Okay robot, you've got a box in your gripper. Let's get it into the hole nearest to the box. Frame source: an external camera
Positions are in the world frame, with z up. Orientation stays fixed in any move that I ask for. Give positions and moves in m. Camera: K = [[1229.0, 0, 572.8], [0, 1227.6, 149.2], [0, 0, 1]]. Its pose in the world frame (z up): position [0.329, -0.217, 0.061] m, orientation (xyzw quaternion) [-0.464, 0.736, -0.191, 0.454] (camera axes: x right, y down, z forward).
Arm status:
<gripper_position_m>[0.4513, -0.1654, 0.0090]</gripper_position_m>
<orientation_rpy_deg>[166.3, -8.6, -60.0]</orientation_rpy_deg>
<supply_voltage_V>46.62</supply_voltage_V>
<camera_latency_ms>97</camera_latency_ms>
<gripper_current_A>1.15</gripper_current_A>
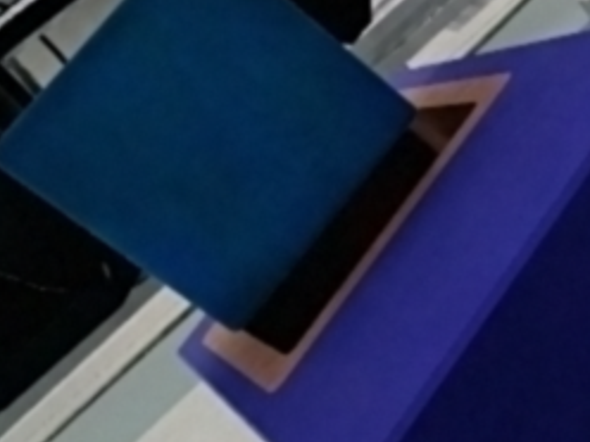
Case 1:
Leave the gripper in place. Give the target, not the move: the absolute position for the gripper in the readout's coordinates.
[0.4513, -0.1654, 0.0090]

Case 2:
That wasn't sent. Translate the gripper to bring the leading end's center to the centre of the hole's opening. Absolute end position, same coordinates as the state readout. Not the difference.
[0.4528, -0.1666, 0.0041]
